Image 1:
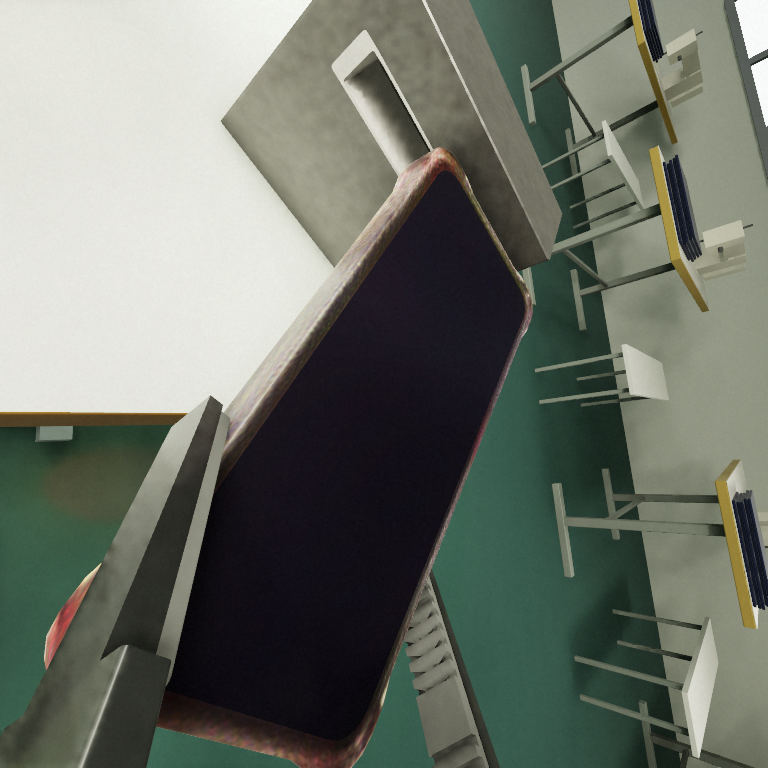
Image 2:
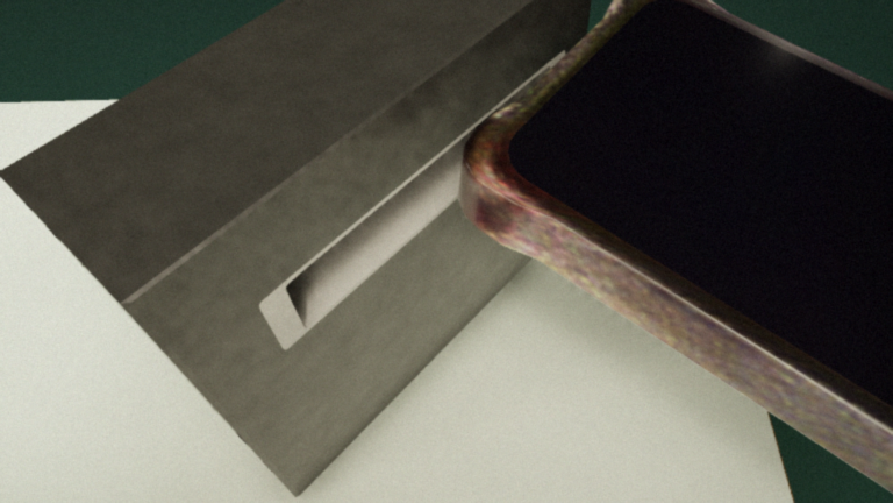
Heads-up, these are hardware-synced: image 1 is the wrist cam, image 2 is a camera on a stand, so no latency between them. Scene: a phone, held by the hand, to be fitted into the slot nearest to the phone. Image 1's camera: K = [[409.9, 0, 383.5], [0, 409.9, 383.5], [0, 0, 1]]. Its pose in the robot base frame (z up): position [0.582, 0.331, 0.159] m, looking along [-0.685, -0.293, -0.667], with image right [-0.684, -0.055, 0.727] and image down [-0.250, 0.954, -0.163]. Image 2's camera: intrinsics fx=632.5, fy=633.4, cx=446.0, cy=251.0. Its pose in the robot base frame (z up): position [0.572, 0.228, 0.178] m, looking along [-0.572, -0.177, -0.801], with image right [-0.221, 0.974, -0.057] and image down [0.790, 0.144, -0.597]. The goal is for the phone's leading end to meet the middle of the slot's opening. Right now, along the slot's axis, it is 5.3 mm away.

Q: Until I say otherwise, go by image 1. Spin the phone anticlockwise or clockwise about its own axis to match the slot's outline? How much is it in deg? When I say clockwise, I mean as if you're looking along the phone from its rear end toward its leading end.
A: Anticlockwise, 1°
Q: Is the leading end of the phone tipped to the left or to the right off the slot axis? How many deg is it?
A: Right, 3°
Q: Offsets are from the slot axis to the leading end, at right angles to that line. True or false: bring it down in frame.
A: False
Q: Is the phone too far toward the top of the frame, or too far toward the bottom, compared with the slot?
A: Too far toward the bottom
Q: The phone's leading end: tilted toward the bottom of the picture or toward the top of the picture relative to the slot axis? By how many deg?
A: Up, 8°
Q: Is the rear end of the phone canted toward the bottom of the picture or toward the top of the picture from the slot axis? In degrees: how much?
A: Down, 8°
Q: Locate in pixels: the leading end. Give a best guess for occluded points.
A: [482, 235]
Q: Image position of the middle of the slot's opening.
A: [419, 171]
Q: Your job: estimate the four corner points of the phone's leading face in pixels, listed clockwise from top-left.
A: [423, 165], [453, 148], [533, 295], [504, 301]
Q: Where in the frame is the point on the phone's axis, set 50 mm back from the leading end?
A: [437, 319]
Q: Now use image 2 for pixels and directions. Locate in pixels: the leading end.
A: [549, 75]
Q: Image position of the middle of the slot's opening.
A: [437, 187]
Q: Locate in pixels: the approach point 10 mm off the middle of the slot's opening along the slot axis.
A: [470, 208]
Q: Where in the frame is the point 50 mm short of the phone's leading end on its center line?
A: [752, 187]
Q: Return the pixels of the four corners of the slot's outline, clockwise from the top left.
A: [284, 286], [550, 64], [546, 116], [305, 329]
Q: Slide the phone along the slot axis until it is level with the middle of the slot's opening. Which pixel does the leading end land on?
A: [531, 66]
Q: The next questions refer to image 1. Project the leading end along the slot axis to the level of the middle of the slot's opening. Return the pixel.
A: [485, 229]
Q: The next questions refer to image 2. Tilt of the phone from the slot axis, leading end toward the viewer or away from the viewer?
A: Toward
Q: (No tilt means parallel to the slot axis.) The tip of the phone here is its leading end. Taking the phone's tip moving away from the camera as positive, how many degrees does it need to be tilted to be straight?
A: 8°
